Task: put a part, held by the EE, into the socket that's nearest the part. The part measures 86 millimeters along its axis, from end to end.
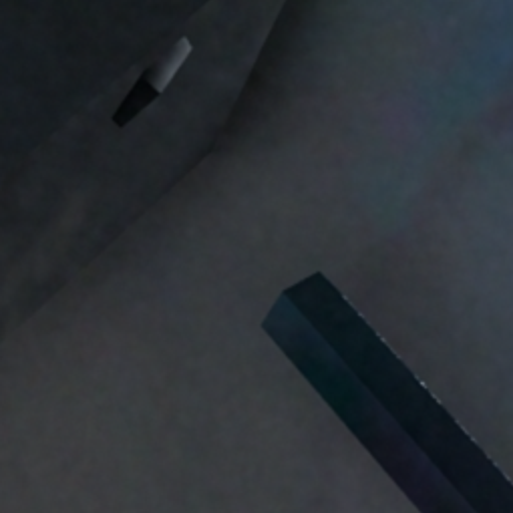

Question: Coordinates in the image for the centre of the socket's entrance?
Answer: (152, 82)
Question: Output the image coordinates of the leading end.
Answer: (297, 304)
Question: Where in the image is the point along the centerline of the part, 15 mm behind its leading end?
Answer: (407, 429)
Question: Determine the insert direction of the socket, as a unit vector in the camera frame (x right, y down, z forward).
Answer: [-0.73, -0.66, 0.20]
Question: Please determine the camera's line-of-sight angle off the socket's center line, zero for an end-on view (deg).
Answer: 77.5
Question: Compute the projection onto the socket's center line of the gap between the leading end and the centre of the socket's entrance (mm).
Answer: 22.1
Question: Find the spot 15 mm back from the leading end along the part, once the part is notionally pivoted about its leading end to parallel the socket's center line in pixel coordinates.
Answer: (428, 423)
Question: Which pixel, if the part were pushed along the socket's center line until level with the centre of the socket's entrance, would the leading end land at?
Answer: (112, 137)
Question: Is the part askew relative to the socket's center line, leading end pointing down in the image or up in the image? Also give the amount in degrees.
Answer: 5.6° up
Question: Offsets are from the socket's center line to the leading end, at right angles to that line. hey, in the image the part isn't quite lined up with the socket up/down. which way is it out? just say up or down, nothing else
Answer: down
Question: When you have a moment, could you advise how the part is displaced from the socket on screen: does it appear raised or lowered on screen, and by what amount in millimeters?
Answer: Lowered, 5.9 mm
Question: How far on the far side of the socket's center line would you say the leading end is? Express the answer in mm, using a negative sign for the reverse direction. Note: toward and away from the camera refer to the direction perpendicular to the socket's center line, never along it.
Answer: 3.0
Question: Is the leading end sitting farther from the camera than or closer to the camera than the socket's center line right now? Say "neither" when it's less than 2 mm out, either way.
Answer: farther
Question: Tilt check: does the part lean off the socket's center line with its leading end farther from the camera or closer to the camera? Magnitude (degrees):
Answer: 20.6° farther
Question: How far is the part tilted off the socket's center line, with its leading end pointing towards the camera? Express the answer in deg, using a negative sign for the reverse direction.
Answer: -20.6
